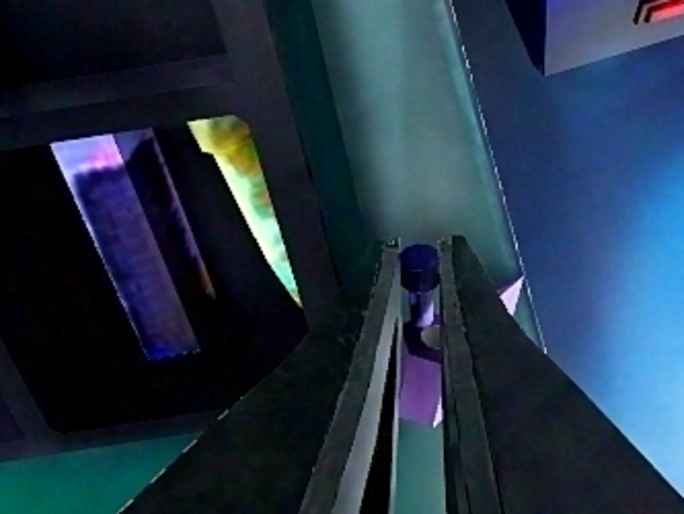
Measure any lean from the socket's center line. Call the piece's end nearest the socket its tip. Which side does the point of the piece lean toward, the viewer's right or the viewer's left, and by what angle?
The viewer's right, 10°
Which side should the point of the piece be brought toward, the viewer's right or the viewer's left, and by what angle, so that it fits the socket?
The viewer's left, 10°
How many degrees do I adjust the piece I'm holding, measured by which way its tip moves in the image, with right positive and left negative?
-10°
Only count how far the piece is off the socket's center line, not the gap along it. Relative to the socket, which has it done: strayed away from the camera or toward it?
away
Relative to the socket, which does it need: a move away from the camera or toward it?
toward
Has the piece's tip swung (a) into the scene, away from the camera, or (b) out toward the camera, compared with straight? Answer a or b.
a
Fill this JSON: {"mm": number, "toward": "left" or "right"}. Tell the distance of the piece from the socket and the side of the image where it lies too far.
{"mm": 3.7, "toward": "left"}
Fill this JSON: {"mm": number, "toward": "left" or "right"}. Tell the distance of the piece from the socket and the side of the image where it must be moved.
{"mm": 3.7, "toward": "right"}
